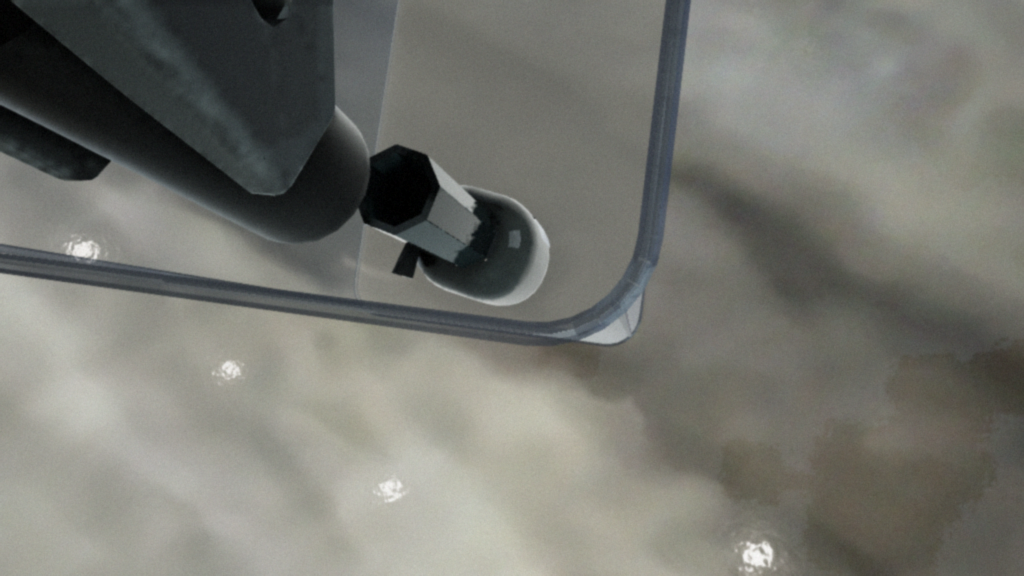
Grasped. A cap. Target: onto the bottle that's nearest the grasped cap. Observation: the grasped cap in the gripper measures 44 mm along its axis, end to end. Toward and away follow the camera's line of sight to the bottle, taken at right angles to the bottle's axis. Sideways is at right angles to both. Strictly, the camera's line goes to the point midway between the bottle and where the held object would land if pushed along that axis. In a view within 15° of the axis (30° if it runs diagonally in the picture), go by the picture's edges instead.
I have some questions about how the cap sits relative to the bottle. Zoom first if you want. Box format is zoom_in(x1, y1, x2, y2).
zoom_in(200, 80, 500, 380)
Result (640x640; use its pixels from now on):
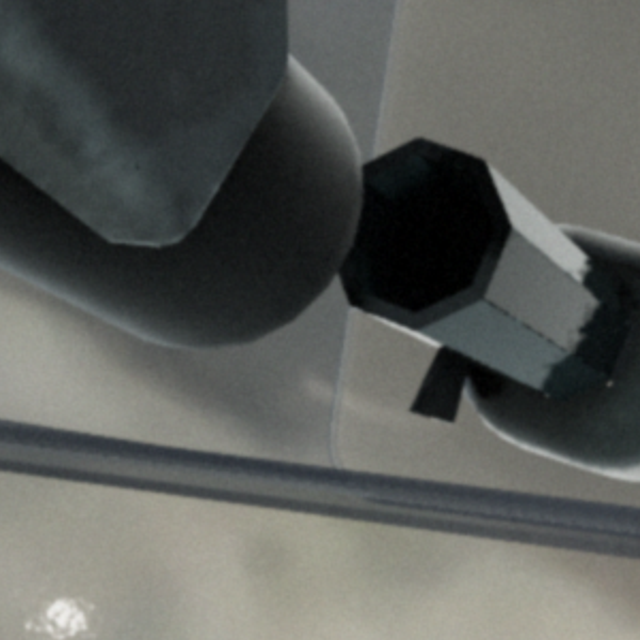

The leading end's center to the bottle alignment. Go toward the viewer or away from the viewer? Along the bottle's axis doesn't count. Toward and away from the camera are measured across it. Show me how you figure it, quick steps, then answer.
Leading end at (219, 202), bottle at (417, 233)
Gap along the axis ≈ 19.2 mm
Pushed straight on, it lands at (348, 269)
Its miss has a component of 41.0 px away from the viewer
Scale that way ≈ 11.26 px/mm
Offset = 41.0 / 11.26 = 3.6 mm
Answer: Toward
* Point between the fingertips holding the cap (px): (12, 150)
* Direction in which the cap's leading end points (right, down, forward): [0.17, 0.18, 0.97]
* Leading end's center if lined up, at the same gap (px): (301, 156)
